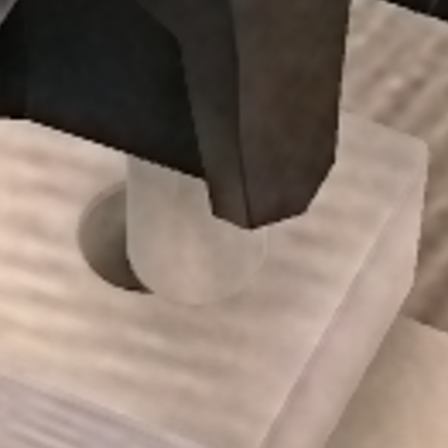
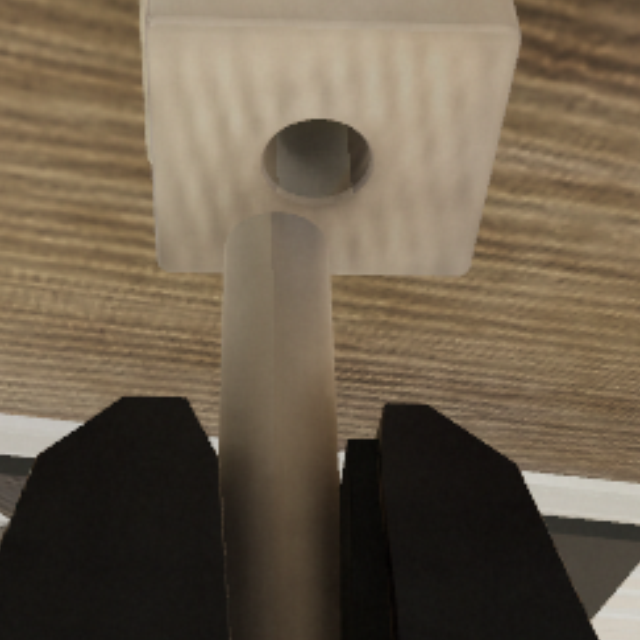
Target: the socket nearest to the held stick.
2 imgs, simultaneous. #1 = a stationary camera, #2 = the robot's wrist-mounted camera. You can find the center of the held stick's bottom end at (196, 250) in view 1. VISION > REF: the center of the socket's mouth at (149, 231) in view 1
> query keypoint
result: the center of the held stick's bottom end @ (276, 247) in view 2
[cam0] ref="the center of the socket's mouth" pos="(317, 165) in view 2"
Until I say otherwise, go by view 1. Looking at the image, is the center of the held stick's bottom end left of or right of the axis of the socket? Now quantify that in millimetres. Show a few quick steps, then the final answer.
Leading end at (196, 250), socket at (149, 231)
Gap along the axis ≈ 5.1 mm
Pushed straight in, it lands at (195, 295)
Its miss has a component of 46.3 px right
Scale that way ≈ 14.61 px/mm
Offset = 46.3 / 14.61 = 3.2 mm
Answer: 3.2 mm right
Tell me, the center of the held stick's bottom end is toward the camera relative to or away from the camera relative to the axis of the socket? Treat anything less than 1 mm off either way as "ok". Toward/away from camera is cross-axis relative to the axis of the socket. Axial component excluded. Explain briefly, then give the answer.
View 1: leading end at (196, 250), socket at (149, 231)
View 2: leading end at (276, 247), socket at (317, 165)
Let g be the gap along the axis, d the offset away from view 1's camera, and s the offset to the right in view 1
s ≈ 3.2 mm
In view 1 it looks -1.3 mm out along the axis: 0.6 g + 0.8 d - 0.01 s = -1.3
In view 2 it looks 7.0 mm out along the axis: 0.67 g - 0.25 d + 0.7 s = 7.0
Solving: g = 5.1 mm, d = -5.4 mm
Answer: toward
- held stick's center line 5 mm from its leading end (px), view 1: (197, 205)
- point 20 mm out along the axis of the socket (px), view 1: (148, 44)
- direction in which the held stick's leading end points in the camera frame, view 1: [0.07, 0.51, 0.86]
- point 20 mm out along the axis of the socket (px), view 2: (326, 338)
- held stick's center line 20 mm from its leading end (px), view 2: (278, 433)
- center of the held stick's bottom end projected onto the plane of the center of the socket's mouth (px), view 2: (275, 207)
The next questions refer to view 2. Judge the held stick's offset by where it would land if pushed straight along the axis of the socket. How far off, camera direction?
4.9 mm too far from the camera.
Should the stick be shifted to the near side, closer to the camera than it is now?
Yes
